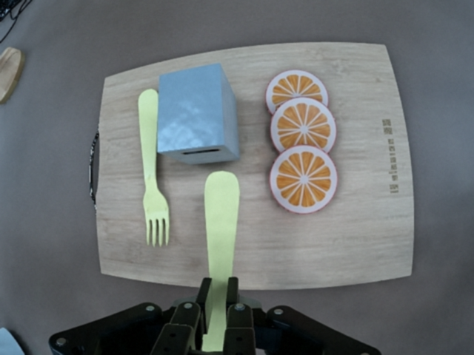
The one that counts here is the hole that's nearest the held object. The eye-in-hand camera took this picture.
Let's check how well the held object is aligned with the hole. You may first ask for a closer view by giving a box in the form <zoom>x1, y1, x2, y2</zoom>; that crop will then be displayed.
<zoom>100, 70, 320, 290</zoom>
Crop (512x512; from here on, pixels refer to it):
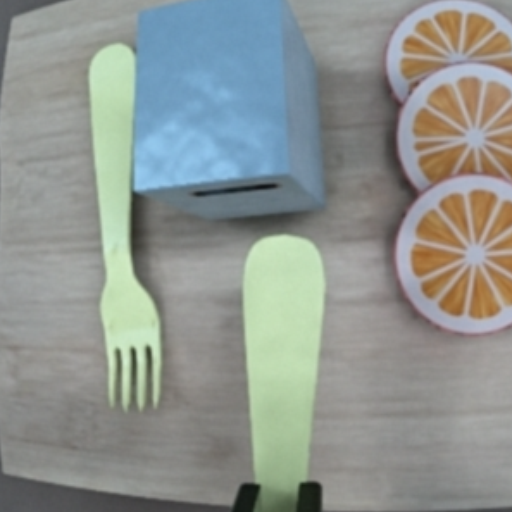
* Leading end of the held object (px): [283, 234]
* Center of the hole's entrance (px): [234, 190]
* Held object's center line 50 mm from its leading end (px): [285, 414]
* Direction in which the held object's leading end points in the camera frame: [-0.01, -1.00, 0.09]
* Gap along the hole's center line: 15.5 mm
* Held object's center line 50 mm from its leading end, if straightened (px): [295, 413]
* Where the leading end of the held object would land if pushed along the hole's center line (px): [280, 179]
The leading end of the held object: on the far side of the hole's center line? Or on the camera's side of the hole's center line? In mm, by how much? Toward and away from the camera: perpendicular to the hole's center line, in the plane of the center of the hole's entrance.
Can't tell exactly from this view: probably between 13.0 mm to the camera's side and 2.0 mm to the camera's side. A closer look or another angle would help.
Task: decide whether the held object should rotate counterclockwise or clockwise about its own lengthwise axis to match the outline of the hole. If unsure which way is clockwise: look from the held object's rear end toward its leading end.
Counterclockwise
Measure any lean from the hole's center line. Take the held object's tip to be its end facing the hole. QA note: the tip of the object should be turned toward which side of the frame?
Left
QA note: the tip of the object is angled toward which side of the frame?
Right
